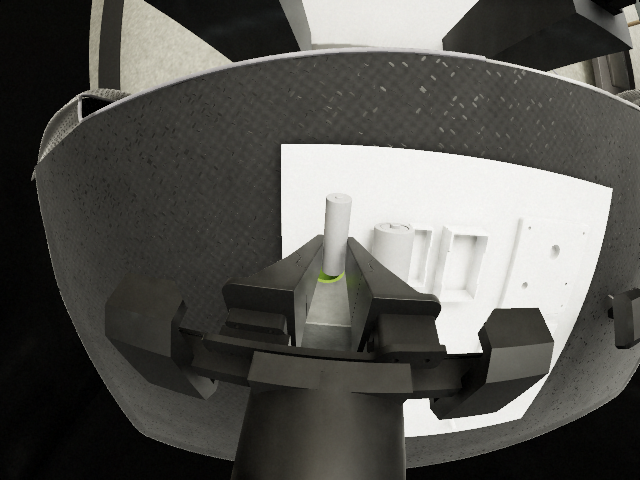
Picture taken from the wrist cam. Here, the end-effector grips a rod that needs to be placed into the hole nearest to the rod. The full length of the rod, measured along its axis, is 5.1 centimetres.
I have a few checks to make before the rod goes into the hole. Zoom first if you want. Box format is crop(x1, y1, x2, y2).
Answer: crop(270, 220, 400, 350)
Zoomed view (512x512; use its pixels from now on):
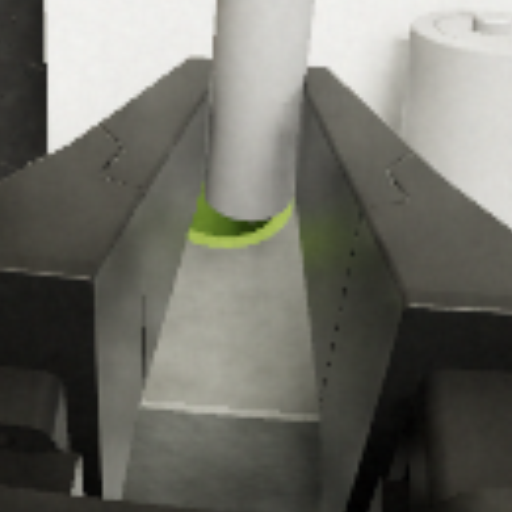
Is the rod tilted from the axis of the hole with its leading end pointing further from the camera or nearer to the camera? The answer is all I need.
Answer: nearer
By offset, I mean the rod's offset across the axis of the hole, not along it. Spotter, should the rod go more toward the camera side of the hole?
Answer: No
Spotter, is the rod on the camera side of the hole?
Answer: Yes
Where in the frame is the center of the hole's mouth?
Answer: (223,197)
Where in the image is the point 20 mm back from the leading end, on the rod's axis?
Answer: (257,92)
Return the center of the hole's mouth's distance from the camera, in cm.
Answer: 19.1 cm
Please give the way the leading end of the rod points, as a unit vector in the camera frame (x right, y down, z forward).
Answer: [-0.05, 0.85, 0.52]
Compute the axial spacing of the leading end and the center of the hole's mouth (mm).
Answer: 10.0 mm
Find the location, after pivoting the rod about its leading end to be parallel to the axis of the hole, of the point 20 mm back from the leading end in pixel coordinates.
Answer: (253,99)
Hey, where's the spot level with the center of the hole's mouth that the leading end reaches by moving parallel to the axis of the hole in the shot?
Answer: (244,239)
